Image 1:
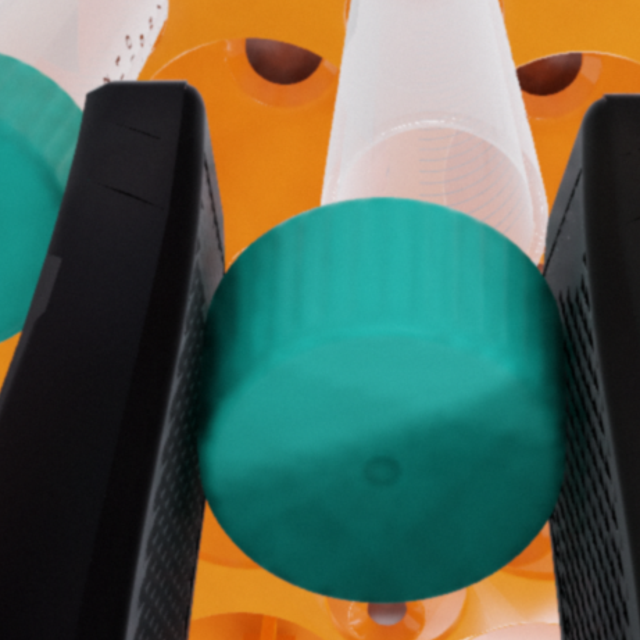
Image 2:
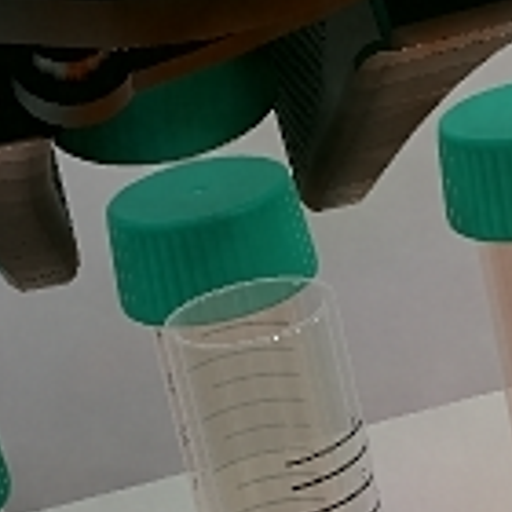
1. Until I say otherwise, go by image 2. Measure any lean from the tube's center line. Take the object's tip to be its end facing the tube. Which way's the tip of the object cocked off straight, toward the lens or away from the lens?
Away
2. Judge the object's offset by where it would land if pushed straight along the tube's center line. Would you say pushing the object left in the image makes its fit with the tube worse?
Yes
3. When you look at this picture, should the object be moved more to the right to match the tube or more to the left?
right
